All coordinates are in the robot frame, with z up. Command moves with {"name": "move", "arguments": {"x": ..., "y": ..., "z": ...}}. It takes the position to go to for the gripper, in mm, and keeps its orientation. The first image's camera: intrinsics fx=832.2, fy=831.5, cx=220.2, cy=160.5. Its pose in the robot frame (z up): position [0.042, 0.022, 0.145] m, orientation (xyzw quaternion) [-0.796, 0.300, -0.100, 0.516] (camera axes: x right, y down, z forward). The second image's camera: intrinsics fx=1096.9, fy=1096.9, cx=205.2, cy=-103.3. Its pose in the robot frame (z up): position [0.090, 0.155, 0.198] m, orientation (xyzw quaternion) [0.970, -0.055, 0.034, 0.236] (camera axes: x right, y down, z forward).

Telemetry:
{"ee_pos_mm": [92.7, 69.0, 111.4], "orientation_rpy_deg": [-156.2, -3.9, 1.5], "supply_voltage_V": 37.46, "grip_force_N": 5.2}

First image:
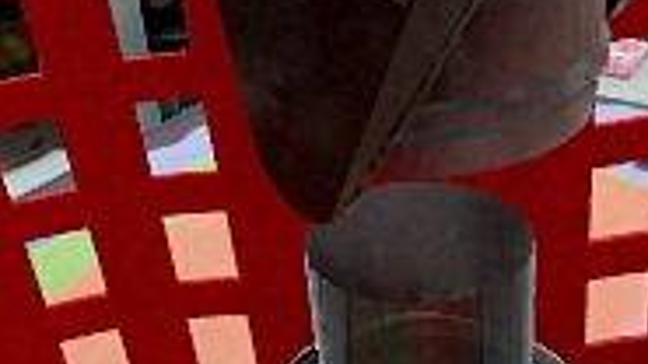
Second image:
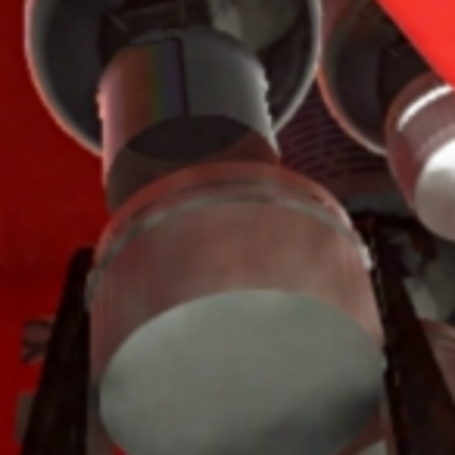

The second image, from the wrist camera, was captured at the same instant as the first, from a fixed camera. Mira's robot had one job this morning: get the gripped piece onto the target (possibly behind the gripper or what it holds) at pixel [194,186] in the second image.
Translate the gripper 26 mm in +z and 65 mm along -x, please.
{"name": "move", "arguments": {"x": 27.7, "y": 69.0, "z": 137.4}}
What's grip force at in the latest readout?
5.2 N
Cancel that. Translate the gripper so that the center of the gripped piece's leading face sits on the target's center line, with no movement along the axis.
{"name": "move", "arguments": {"x": 90.4, "y": 68.5, "z": 111.4}}
